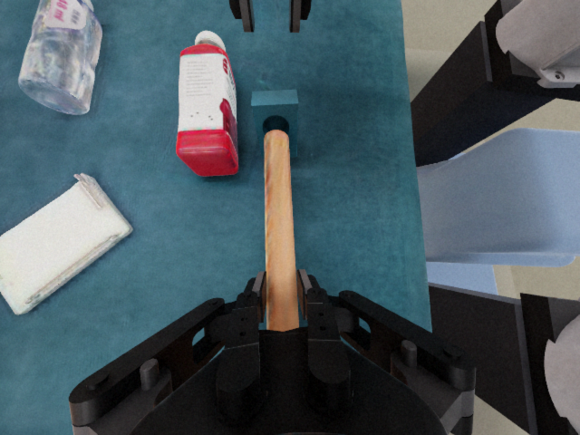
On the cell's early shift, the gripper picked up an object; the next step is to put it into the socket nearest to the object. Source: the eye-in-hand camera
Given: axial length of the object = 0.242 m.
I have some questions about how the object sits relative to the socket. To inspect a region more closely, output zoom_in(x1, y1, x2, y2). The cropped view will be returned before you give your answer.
zoom_in(220, 100, 360, 240)
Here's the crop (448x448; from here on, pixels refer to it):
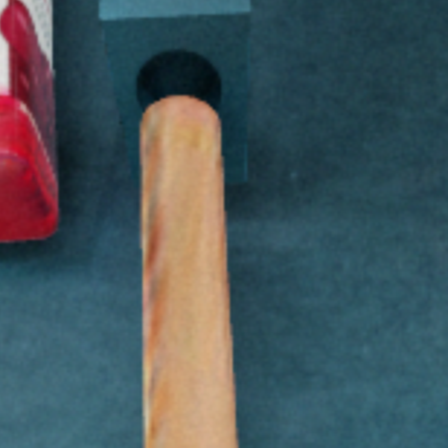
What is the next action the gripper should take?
Swing the object's rear end 12 deg towards the camera, pivoting on its leading end. Move the object 2 mm towards the camera. Then slide it straight in.
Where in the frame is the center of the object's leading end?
(180, 122)
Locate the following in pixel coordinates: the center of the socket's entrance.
(178, 91)
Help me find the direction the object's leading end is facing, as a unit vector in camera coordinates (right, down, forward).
[-0.05, -0.96, 0.27]
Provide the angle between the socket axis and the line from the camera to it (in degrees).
36 deg
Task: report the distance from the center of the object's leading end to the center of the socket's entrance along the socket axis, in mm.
13 mm
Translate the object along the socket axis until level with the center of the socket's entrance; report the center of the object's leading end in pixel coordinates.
(179, 95)
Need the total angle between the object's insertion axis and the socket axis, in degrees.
12 deg
